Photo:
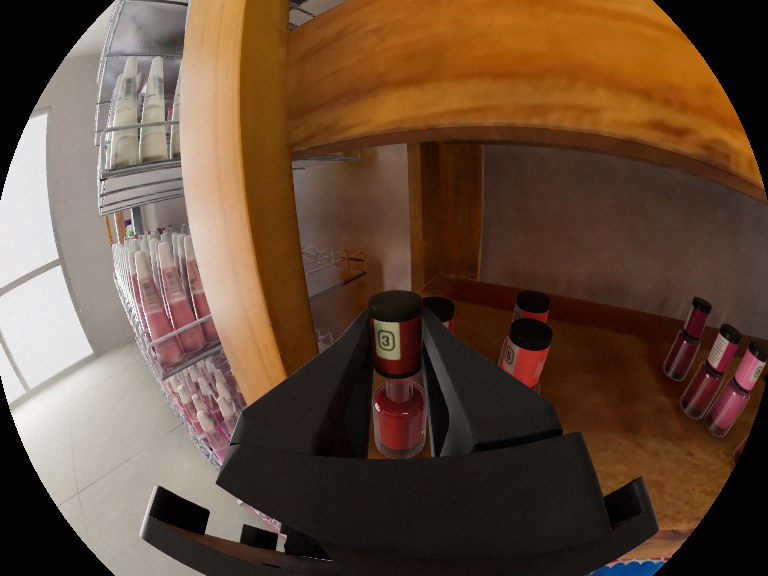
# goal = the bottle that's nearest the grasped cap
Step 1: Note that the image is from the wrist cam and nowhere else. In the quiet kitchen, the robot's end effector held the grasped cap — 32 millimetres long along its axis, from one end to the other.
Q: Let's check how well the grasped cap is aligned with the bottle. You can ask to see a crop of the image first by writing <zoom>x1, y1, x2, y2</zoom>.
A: <zoom>330, 280, 460, 410</zoom>
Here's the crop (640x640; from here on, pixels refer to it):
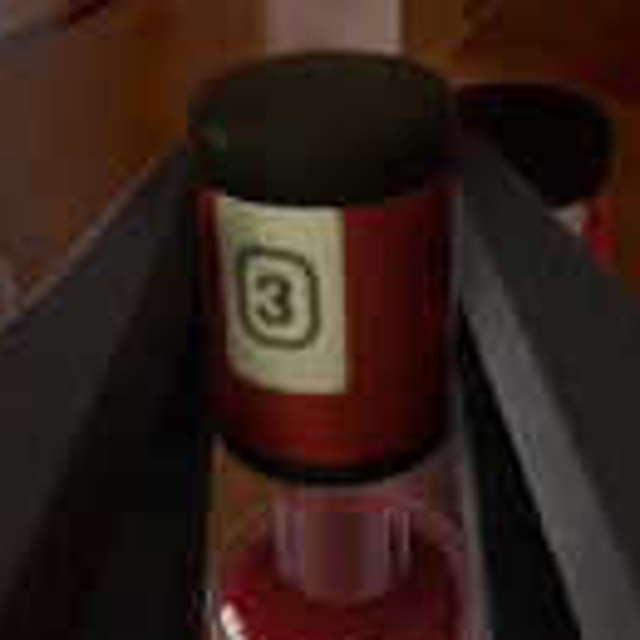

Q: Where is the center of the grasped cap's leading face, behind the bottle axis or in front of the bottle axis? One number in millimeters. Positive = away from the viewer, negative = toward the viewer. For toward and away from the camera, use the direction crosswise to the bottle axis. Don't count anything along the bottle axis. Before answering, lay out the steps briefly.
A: Leading end at [334, 416], bottle at [342, 474]
Gap along the axis ≈ 8.7 mm
Pushed straight on, it lands at [336, 486]
Its miss has a component of 12.1 px toward the viewer
Scale that way ≈ 6.9 px/mm
Offset = 12.1 / 6.9 = 1.8 mm
Answer: -1.8

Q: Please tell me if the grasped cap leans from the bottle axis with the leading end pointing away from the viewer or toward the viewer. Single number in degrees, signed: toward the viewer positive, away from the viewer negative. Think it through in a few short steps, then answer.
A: If it were straight, the grasped cap would be seen about 51° from end-on
It's seen about 55° from end-on
Its tail end leans 55 - 51 = 4° away from the viewer, so its leading end points toward the viewer
Answer: 4
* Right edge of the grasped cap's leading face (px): [453, 411]
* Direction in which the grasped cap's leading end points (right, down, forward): [0.06, 0.95, 0.31]
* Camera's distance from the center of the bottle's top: 13.0 cm
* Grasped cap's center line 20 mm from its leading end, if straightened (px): [330, 229]
